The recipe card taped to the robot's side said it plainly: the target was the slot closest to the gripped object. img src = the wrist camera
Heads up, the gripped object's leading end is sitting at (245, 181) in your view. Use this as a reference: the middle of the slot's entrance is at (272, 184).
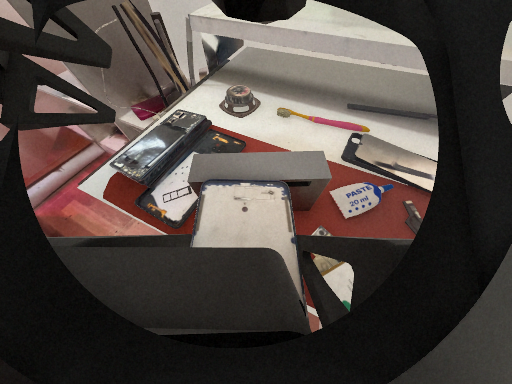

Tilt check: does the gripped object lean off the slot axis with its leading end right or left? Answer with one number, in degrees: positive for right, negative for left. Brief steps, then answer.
Leading end at (245, 181)
50 mm back along its center line: (245, 236)
If it were straight, that would be at (245, 236)
The difference has a component of 0.1 px left
At about 1.32 px/mm, that's 0.1 / 1.32 = 0.1 mm
Its rear end leans asin(0.1 / 50) = 0° that way
So: 0
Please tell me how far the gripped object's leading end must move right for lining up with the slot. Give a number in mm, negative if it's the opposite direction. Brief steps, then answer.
Leading end at (245, 181), slot at (272, 184)
Gap along the axis ≈ 6.3 mm
Pushed straight in, it lands at (246, 176)
Its miss has a component of 25.8 px left
Scale that way ≈ 1.02 px/mm
Offset = 25.8 / 1.02 = 25.3 mm
So: 25.3
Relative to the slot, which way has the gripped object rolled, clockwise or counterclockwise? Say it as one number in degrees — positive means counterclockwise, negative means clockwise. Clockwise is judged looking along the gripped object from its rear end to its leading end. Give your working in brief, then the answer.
Across its leading end, its midline runs from (207, 180) to (283, 182)
Matched to the slot, that would run from (208, 182) to (283, 180)
So it's rolled about 5° clockwise
So: -5
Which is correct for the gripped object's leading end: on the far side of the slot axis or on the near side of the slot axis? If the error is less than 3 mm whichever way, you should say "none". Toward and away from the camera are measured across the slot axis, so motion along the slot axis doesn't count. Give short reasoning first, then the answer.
Leading end at (245, 181), slot at (272, 184)
Gap along the axis ≈ 6.3 mm
Pushed straight in, it lands at (246, 176)
Its miss has a component of 9.8 px to the near side
Scale that way ≈ 0.58 px/mm
Offset = 9.8 / 0.58 = 16.9 mm
So: Near side
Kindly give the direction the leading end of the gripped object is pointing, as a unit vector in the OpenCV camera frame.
[-0.02, -0.86, 0.51]
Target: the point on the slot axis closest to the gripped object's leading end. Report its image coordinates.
(272, 190)
